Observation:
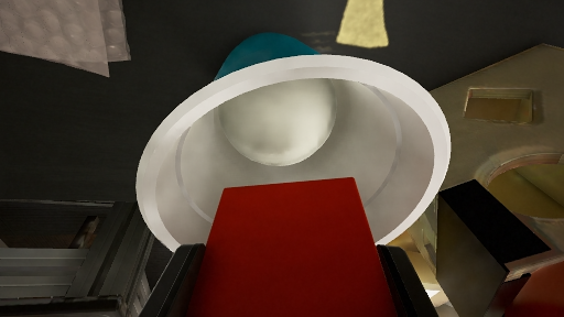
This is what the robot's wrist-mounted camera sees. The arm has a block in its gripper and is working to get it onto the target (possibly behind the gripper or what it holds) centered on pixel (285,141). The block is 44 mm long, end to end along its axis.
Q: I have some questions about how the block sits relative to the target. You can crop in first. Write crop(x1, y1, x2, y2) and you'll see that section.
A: crop(130, 17, 430, 317)
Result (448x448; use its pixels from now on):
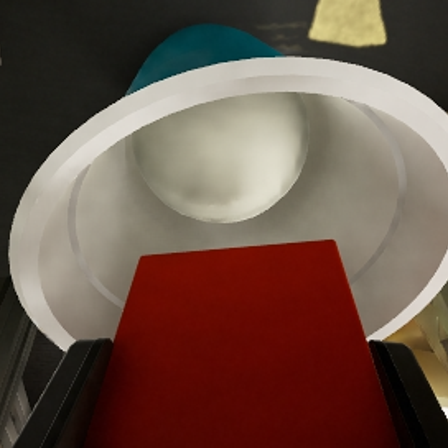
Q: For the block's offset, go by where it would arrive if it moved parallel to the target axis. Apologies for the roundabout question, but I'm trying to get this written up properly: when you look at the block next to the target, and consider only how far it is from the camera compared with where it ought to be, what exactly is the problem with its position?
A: It's too far from the camera
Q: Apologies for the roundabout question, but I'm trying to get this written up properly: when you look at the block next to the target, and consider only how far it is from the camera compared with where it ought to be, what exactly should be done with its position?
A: Move it closer to the camera
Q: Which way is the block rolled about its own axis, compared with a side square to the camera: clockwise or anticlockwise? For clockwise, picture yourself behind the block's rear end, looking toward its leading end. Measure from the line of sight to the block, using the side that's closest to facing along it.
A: Anticlockwise
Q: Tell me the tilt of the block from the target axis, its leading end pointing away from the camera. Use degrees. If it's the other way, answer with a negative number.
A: 3
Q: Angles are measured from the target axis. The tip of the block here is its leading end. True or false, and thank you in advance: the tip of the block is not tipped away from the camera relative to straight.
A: False
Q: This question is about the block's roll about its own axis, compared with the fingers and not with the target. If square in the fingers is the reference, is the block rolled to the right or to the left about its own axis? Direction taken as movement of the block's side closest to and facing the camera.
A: Left
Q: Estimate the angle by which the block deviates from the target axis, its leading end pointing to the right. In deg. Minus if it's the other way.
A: 9
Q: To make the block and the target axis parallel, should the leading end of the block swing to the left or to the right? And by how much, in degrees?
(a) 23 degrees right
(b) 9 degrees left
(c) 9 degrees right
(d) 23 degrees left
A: b
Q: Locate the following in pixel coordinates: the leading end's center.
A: [245, 306]
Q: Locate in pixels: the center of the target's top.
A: [232, 185]
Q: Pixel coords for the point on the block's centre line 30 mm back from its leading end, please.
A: [247, 435]
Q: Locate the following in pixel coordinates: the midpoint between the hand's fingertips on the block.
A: [237, 372]
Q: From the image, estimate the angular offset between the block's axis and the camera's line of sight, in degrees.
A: 53 degrees
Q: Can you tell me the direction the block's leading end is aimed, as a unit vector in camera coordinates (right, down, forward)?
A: [0.03, -0.62, 0.79]
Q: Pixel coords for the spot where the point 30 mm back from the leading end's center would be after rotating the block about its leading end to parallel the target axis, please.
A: [271, 435]
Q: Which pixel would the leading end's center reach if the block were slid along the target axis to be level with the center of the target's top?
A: [227, 216]
